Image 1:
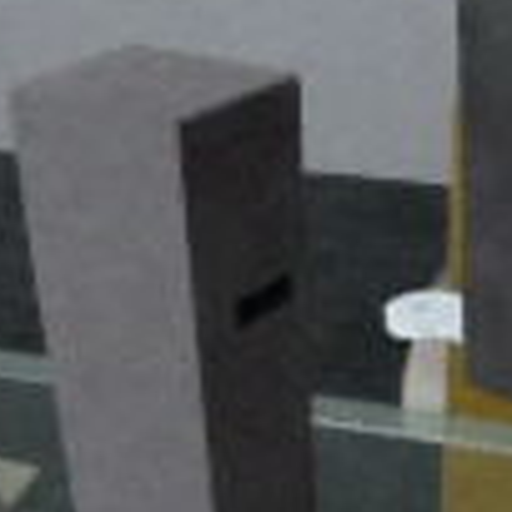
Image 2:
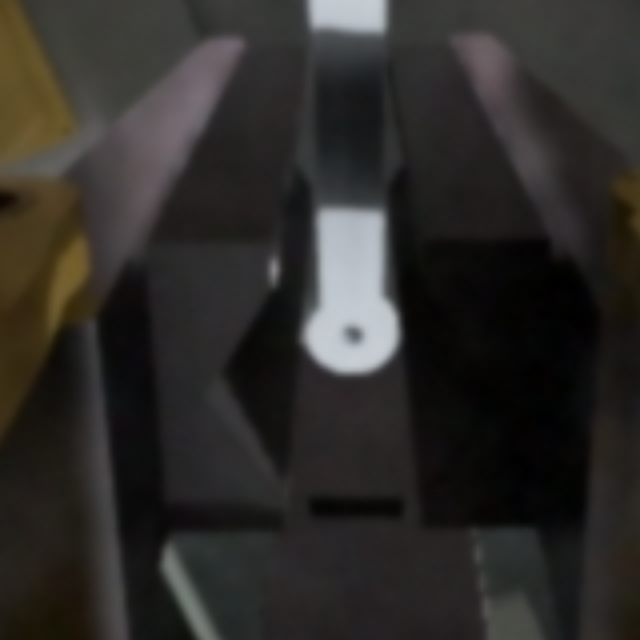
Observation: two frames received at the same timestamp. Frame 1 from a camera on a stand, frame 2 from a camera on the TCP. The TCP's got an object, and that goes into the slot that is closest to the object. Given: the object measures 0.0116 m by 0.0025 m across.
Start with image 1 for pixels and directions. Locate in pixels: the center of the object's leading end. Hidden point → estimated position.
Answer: (393, 308)
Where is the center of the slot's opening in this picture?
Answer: (264, 300)
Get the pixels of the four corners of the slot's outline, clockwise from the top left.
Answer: (235, 303), (291, 271), (292, 298), (237, 330)
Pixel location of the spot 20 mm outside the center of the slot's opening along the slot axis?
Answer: (360, 333)
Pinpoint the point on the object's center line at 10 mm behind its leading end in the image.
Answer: (447, 318)
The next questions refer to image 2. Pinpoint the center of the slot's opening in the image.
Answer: (355, 507)
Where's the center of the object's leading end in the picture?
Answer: (352, 367)
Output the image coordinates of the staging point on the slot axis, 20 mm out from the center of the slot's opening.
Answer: (354, 386)
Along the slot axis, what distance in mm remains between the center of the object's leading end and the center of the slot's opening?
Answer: 26.2 mm
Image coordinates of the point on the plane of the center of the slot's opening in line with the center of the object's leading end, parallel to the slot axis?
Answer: (354, 533)
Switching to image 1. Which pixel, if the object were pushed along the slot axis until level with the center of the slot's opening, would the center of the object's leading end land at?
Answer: (263, 266)
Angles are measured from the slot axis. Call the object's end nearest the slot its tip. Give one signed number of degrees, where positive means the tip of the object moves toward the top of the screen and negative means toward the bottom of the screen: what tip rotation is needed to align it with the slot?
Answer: 6.9
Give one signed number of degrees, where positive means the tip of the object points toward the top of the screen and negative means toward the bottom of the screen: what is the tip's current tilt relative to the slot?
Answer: -6.9
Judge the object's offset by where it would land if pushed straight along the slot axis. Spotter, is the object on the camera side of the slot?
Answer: Yes
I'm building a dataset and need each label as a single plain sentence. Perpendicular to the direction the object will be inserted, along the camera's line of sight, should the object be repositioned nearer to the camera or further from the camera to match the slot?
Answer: It should be repositioned further from the camera.
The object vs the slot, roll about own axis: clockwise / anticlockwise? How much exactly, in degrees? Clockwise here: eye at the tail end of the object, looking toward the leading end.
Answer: anticlockwise, 1.4 deg
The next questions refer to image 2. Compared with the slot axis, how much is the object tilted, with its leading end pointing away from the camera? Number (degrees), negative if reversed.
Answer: 8.3
